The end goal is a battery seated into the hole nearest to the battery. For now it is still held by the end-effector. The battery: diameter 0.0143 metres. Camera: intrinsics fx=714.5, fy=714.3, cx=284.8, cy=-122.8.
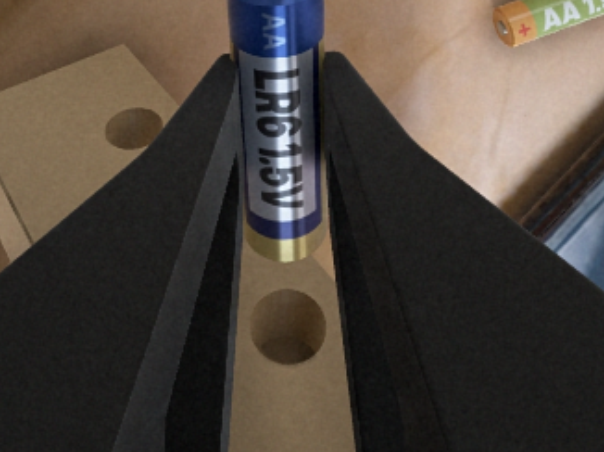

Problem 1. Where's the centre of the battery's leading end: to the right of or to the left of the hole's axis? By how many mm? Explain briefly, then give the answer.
Leading end at (285, 230), hole at (287, 325)
Gap along the axis ≈ 31.7 mm
Pushed straight in, it lands at (280, 349)
Its miss has a component of 6.6 px to the left
Scale that way ≈ 5.18 px/mm
Offset = 6.6 / 5.18 = 1.3 mm
=> Left, 1.3 mm
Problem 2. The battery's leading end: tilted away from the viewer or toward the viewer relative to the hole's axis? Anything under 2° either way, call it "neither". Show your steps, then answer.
If it were straight, the battery would be seen about 40° from end-on
It's seen about 41° from end-on
Its tail end leans 41 - 40 = 1° away from the viewer, so its leading end points toward the viewer
=> neither
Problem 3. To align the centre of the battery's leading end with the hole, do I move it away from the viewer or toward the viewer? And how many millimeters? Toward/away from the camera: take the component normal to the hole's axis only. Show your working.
Leading end at (285, 230), hole at (287, 325)
Gap along the axis ≈ 31.7 mm
Pushed straight in, it lands at (280, 349)
Its miss has a component of 24.4 px toward the viewer
Scale that way ≈ 5.14 px/mm
Offset = 24.4 / 5.14 = 4.7 mm
=> Away, 4.7 mm
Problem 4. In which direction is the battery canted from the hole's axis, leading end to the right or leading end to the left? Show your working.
Leading end at (285, 230)
30 mm back along its center line: (279, 89)
If it were straight, that would be at (292, 92)
The difference has a component of 13.0 px to the left
At about 6.43 px/mm, that's 13.0 / 6.43 = 2.0 mm
Its tail end leans asin(2.0 / 30) = 4° that way, so its leading end points to the right
=> Right
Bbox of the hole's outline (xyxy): [249, 289, 326, 364]
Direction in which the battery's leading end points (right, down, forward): [0.03, 0.92, 0.38]
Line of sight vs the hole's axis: 34°
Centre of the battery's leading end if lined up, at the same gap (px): (294, 207)
